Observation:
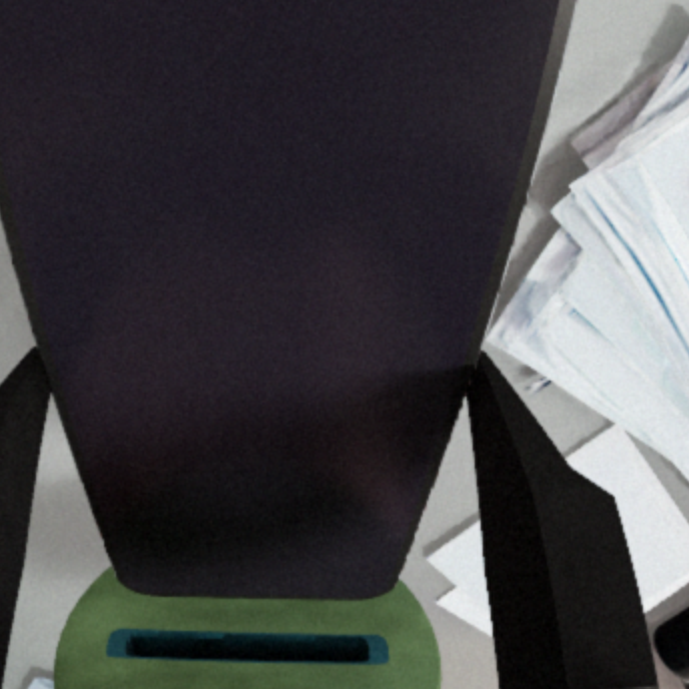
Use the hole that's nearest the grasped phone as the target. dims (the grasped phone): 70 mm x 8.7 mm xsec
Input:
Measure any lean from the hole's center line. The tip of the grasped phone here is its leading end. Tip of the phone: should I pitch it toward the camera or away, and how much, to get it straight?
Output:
Toward, 14°

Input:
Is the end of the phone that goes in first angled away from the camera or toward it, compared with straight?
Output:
away

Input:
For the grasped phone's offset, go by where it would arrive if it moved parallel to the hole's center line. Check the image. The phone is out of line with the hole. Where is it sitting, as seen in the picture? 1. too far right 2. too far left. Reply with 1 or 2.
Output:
1

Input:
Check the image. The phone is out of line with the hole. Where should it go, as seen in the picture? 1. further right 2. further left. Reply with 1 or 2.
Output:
2
